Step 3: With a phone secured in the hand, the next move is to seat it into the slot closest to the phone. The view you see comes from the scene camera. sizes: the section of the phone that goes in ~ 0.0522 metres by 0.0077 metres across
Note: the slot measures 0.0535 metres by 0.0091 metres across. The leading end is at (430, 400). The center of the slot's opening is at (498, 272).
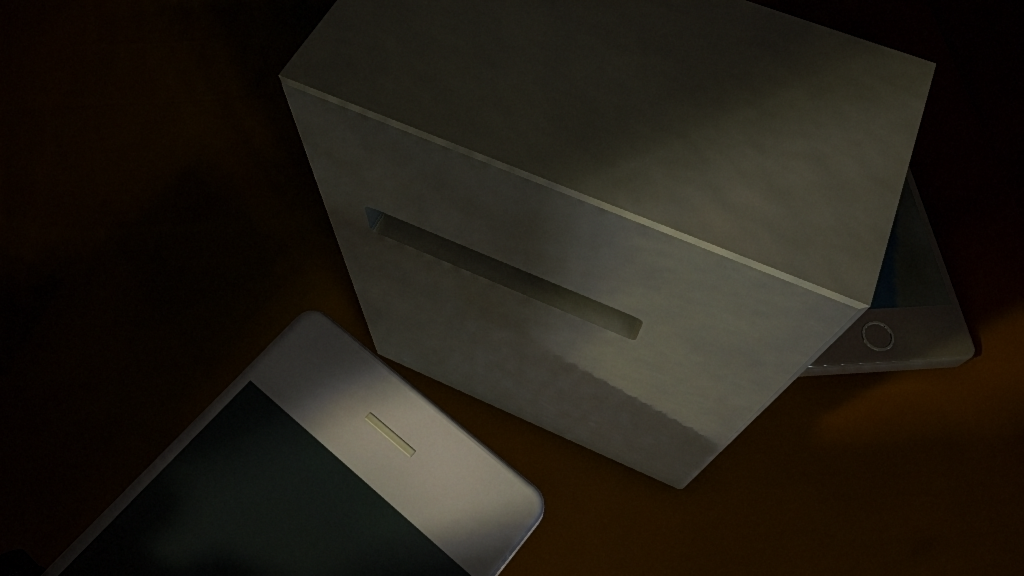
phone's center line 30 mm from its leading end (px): (299, 548)
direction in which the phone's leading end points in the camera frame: [0.64, -0.72, 0.28]
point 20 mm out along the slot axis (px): (448, 368)
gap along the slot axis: 26.3 mm
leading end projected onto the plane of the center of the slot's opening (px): (498, 272)
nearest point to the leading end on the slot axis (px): (431, 400)
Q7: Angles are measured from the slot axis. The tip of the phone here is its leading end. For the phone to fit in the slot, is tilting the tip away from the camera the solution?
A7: Yes
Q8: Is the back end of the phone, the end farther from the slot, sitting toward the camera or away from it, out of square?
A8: Away from it
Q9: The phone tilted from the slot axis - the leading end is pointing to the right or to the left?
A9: right
